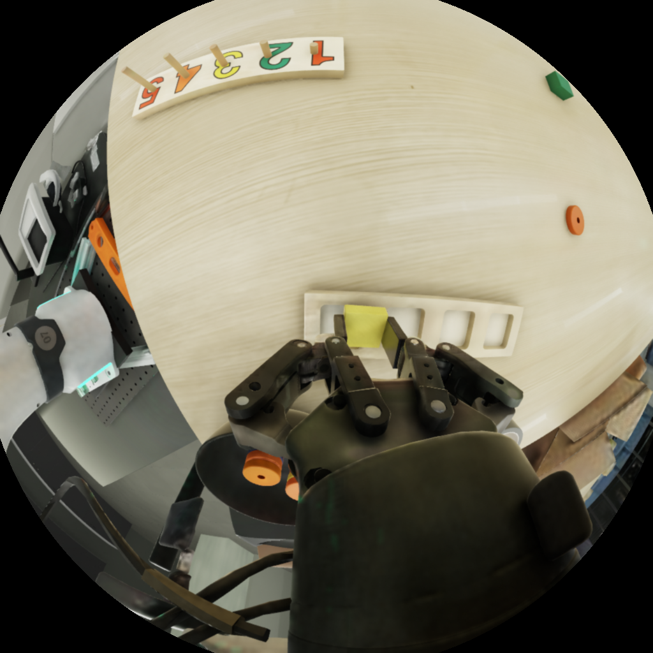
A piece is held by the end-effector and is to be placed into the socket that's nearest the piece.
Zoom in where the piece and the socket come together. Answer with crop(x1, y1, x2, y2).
crop(280, 260, 410, 390)
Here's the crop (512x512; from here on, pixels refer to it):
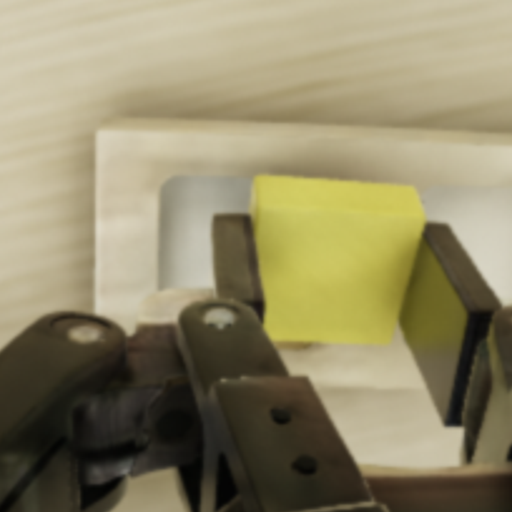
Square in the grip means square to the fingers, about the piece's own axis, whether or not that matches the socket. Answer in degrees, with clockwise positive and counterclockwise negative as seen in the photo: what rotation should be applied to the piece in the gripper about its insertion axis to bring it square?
-2.4°
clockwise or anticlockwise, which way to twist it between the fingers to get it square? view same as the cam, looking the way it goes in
anticlockwise
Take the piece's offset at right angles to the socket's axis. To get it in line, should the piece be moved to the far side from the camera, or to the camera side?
To the far side from the camera, 1.4 mm.
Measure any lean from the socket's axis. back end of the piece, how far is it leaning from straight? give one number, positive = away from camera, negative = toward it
+18.1°
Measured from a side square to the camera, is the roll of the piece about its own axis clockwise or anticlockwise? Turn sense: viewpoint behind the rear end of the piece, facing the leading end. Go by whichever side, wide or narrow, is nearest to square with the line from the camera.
clockwise
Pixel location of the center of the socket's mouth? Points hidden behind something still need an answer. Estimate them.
(241, 265)
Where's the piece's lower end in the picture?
(322, 246)
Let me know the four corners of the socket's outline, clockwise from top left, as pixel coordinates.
(159, 174), (332, 180), (316, 351), (154, 346)
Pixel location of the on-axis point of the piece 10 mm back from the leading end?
(329, 279)
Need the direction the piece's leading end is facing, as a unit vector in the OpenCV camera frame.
[-0.01, -0.61, 0.79]
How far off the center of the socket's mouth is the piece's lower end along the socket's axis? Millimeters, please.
7.0 mm
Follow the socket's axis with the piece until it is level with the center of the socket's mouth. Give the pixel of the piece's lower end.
(317, 235)
